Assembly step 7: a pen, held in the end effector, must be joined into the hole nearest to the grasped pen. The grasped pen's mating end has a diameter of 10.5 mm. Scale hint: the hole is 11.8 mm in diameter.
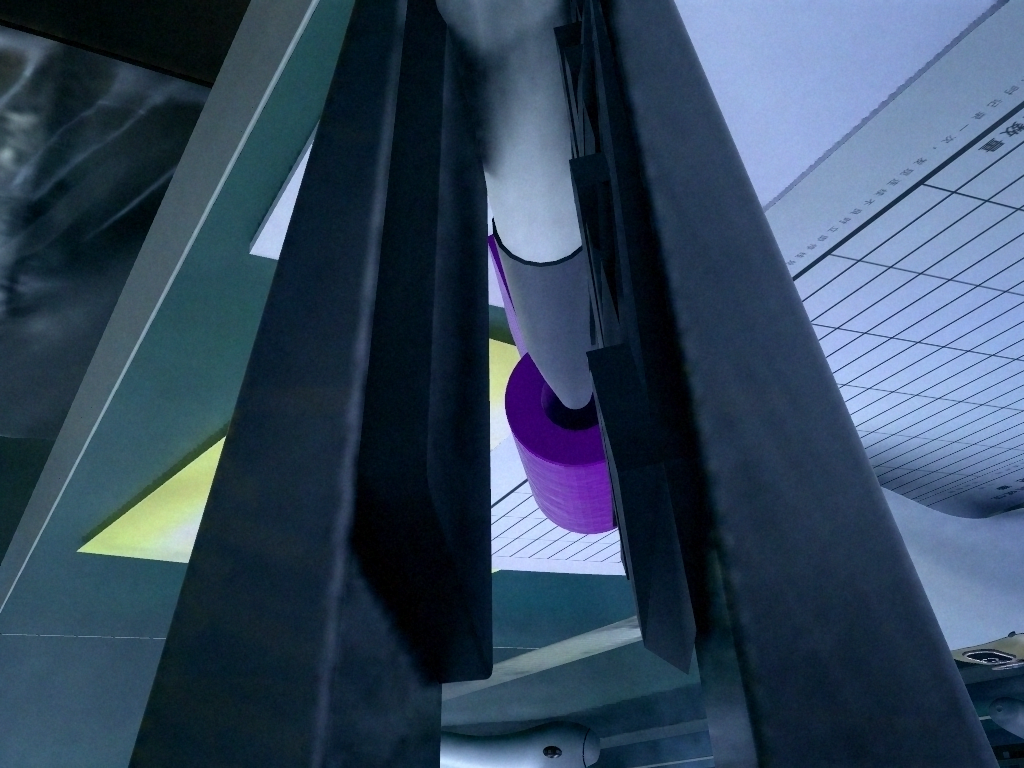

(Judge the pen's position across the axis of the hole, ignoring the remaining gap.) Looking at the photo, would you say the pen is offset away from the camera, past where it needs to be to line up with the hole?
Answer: No
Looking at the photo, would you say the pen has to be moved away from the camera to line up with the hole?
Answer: Yes
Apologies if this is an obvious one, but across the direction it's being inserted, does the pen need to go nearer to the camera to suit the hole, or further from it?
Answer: further
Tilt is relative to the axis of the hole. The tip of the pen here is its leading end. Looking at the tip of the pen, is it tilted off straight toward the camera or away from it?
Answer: Away
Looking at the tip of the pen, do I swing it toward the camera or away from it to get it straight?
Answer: Toward
